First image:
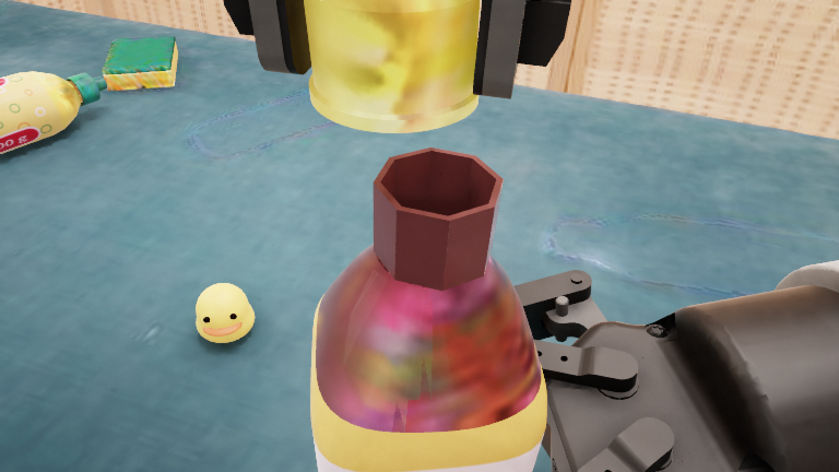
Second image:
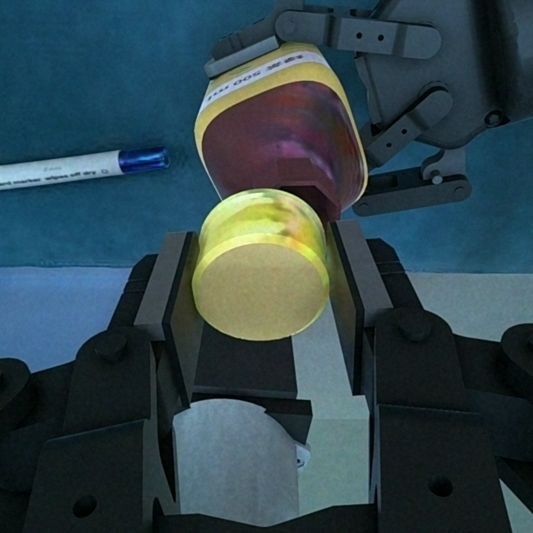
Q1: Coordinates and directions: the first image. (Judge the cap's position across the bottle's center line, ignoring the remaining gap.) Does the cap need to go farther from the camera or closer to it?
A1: Closer to the camera, by 4.5 mm.
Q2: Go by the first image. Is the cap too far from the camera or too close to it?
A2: Too far from the camera, by 4.5 mm.
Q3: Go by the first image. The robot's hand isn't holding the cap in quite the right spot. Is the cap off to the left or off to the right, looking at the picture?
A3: It's off to the left.
